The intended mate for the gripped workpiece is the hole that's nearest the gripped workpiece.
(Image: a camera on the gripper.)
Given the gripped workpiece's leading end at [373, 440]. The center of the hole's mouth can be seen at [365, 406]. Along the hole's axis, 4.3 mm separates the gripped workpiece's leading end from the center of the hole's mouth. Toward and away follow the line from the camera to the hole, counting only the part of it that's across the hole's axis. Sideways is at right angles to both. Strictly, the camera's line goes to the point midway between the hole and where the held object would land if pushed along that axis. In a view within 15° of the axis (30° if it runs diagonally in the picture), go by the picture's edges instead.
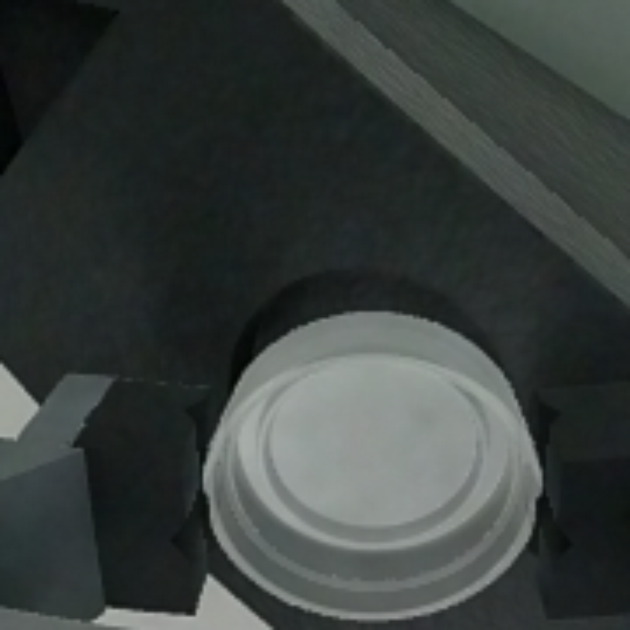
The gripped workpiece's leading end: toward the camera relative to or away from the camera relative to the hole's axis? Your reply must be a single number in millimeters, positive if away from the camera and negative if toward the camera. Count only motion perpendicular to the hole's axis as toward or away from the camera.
+0.7
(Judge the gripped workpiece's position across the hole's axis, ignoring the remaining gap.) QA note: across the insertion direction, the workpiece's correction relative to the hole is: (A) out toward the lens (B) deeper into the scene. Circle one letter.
A
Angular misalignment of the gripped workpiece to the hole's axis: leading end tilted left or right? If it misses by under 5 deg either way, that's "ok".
left
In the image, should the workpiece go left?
Yes
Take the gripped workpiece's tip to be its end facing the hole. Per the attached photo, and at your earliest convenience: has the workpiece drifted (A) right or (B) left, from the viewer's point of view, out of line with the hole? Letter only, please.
A
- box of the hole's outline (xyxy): [229, 268, 513, 529]
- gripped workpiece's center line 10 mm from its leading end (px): [372, 490]
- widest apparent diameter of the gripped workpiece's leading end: 294 px
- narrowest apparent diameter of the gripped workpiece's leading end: 243 px
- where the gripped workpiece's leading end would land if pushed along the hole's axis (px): [383, 424]
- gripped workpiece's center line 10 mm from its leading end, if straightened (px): [346, 482]
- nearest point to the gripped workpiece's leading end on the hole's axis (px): [354, 422]
